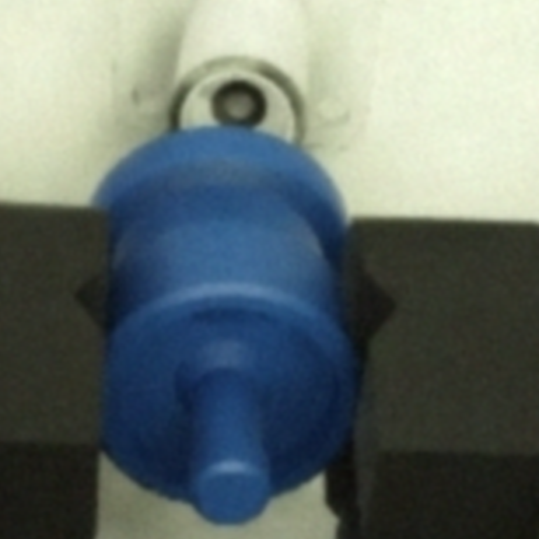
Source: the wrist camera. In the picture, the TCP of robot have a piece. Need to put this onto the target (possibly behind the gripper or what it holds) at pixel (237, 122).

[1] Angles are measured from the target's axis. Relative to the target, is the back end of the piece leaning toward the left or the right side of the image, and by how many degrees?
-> Toward the right side, 5.5 degrees

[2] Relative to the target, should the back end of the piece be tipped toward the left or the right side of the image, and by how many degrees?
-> Toward the left side, 5.5 degrees

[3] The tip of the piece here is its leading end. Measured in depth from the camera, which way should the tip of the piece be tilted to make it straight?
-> Away from the camera

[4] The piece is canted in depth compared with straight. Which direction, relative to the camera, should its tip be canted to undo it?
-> Away from the camera
